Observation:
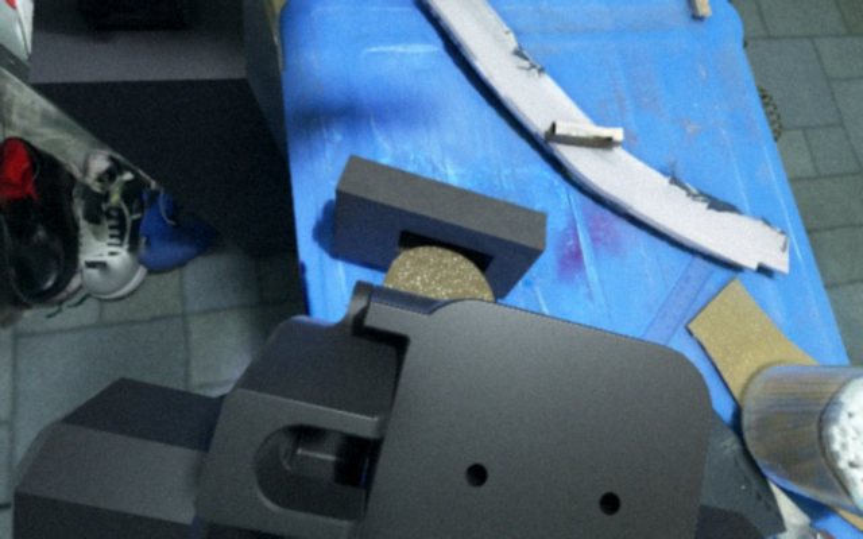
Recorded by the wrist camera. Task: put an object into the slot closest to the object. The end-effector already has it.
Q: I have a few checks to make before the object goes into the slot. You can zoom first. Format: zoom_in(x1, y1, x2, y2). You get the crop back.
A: zoom_in(360, 140, 570, 350)
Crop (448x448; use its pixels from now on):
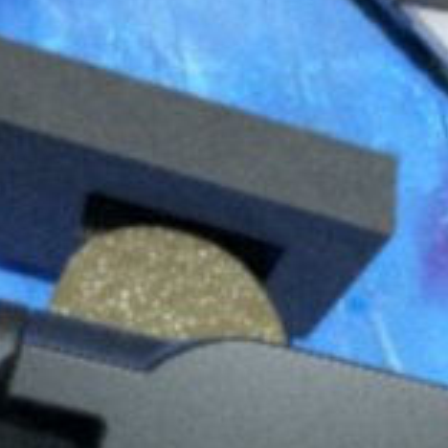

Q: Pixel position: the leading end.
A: (176, 249)

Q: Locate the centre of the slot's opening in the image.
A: (178, 241)

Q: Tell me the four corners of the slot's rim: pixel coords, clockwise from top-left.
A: (87, 189), (288, 247), (261, 288), (75, 235)

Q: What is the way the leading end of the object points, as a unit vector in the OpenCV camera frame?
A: [0.17, -0.78, 0.60]

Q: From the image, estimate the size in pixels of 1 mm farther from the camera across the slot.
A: 2.0

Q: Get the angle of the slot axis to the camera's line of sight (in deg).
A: 55

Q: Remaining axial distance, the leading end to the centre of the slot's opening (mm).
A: 3.9 mm

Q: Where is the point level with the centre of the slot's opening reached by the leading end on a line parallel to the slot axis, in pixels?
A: (179, 238)

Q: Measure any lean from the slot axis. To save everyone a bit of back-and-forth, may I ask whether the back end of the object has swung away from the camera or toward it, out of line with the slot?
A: Toward

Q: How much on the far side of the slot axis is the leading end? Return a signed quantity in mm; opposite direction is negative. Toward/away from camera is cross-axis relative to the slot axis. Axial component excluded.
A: -1.6
